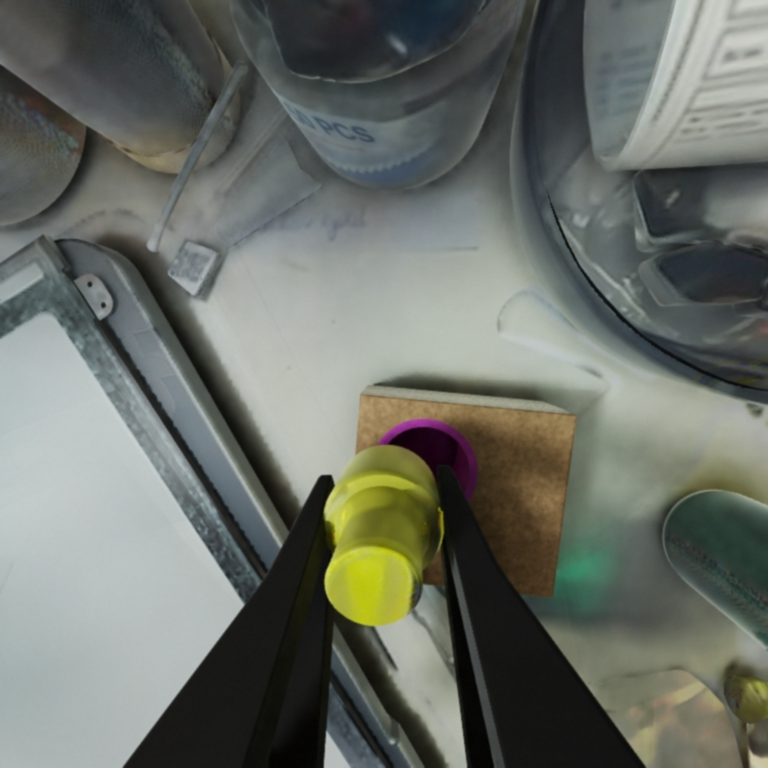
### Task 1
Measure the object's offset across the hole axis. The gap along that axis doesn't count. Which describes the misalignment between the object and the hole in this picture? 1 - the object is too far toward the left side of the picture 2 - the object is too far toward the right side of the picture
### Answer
1
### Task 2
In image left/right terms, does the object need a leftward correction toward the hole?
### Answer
No
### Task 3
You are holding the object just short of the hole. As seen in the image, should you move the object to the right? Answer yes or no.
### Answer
Yes
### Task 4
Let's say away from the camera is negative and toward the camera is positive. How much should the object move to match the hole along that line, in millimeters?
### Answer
+1 mm
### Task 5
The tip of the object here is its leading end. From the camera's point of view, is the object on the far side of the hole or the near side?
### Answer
The far side
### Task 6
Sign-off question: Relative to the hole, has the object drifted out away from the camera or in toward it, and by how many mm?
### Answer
Out away from the camera, 1 mm
